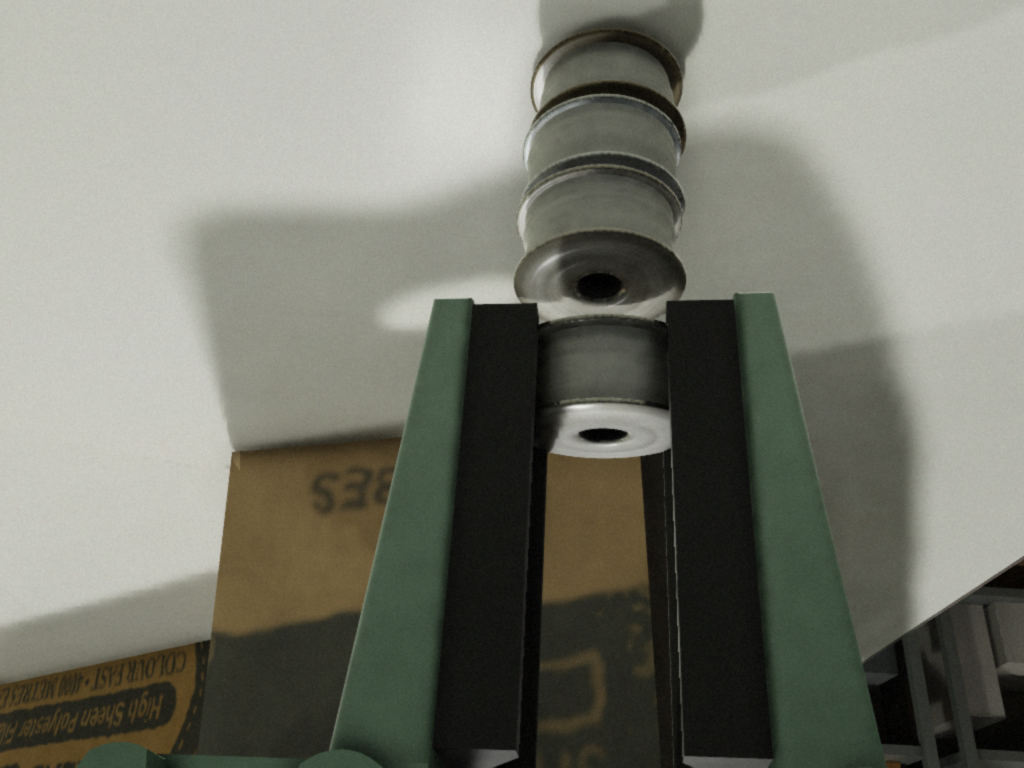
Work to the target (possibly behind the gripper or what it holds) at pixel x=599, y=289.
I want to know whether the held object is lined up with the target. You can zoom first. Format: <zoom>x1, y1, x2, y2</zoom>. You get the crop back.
<zoom>450, 200, 790, 540</zoom>
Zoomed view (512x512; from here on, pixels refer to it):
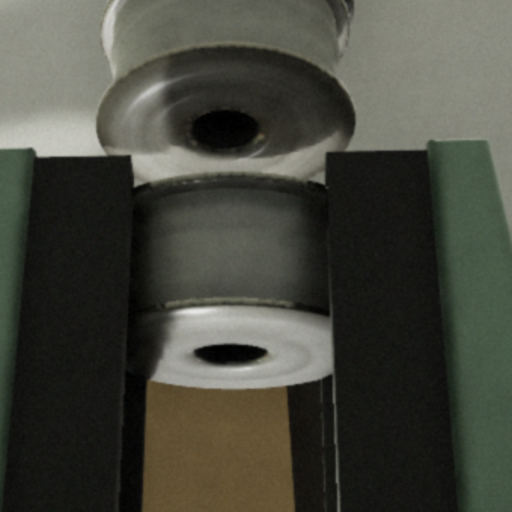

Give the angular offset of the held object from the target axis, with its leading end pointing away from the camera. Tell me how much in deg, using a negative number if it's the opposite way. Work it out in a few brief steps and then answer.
Leading end at (230, 218)
10 mm back along its center line: (230, 335)
If it were straight, that would be at (231, 326)
The difference has a component of 10.6 px away from the camera
At about 5.99 px/mm, that's 10.6 / 5.99 = 1.8 mm
Its tail end leans asin(1.8 / 10) = 10° that way, so its leading end points towards the camera
So: -10

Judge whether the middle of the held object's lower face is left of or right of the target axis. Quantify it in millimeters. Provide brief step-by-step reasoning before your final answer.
Leading end at (230, 218), target at (224, 135)
Gap along the axis ≈ 8.7 mm
Pushed straight on, it lands at (229, 131)
Its miss has a component of 5.0 px right
Scale that way ≈ 11.86 px/mm
Offset = 5.0 / 11.86 = 0.4 mm
So: right, 0.4 mm

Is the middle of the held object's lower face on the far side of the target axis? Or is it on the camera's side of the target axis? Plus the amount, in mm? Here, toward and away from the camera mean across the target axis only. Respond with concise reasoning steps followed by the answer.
Leading end at (230, 218), target at (224, 135)
Gap along the axis ≈ 8.7 mm
Pushed straight on, it lands at (229, 131)
Its miss has a component of 4.0 px towards the camera
Scale that way ≈ 6.94 px/mm
Offset = 4.0 / 6.94 = 0.6 mm
So: camera's side, 0.6 mm

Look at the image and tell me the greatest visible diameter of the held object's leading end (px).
271 px

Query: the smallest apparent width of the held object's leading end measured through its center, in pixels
103 px

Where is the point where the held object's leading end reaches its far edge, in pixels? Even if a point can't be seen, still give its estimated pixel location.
(231, 265)

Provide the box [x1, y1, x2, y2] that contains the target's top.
[95, 52, 355, 206]

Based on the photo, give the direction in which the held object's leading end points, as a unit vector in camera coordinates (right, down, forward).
[0.03, -0.94, 0.34]
